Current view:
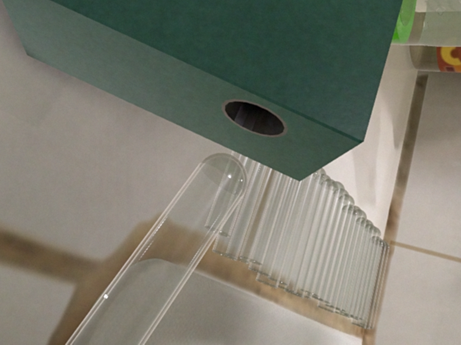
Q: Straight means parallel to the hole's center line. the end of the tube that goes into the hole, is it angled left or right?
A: right

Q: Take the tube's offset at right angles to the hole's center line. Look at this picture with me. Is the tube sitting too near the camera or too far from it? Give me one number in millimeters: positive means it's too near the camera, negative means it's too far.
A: -3.5 mm

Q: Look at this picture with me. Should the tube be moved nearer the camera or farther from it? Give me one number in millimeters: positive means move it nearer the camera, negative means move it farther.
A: +3.5 mm

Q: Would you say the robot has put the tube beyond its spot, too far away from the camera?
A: Yes
